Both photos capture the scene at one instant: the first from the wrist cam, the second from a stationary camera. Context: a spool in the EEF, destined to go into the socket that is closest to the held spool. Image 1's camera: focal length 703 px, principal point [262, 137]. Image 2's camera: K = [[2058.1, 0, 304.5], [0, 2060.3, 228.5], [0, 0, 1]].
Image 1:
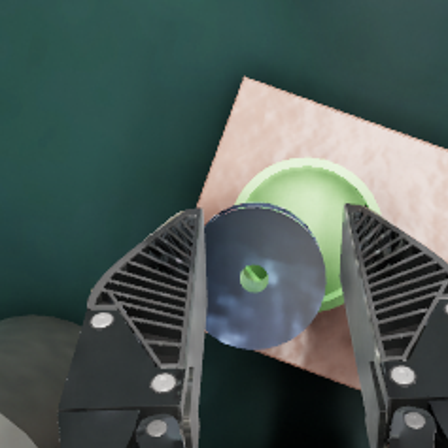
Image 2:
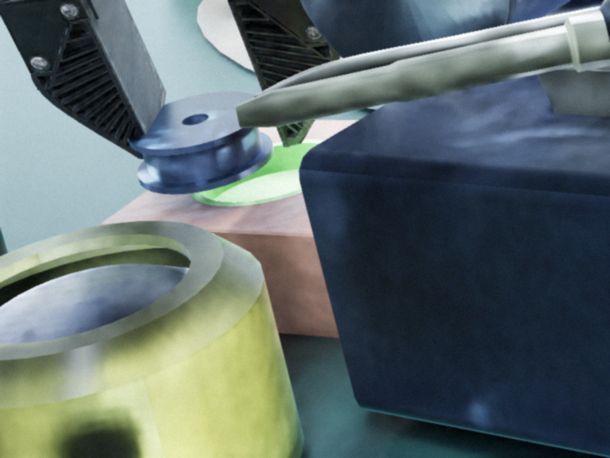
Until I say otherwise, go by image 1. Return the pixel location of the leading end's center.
[255, 268]

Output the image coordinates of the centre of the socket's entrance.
[305, 235]

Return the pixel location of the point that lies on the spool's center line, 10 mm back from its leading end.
[254, 275]

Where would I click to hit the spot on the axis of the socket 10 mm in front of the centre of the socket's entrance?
[306, 239]

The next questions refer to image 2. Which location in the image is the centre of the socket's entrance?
[269, 171]

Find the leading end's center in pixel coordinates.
[206, 163]

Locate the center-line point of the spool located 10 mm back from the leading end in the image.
[198, 132]

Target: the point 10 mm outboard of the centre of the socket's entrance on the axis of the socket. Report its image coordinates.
[262, 140]

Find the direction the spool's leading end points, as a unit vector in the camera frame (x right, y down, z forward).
[0.21, 0.89, 0.41]

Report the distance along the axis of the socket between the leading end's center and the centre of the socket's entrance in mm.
8.4 mm

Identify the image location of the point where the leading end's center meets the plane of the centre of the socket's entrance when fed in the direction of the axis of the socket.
[213, 190]

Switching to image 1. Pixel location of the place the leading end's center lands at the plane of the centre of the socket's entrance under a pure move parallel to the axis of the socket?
[257, 263]

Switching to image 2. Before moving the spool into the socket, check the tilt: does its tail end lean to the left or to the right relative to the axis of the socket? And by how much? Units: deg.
0°

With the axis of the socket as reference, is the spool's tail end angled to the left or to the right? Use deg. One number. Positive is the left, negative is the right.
0

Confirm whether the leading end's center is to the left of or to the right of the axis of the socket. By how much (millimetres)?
Left, 17.5 mm

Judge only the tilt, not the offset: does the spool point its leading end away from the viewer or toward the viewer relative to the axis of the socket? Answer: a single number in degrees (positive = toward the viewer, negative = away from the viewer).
-2

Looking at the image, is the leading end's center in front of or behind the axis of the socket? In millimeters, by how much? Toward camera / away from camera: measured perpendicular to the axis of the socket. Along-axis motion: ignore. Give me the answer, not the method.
In front, 3.5 mm

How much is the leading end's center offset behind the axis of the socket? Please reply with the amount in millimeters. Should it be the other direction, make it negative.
-3.5

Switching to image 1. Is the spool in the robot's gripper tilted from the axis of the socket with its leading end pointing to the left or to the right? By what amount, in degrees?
Left, 1°
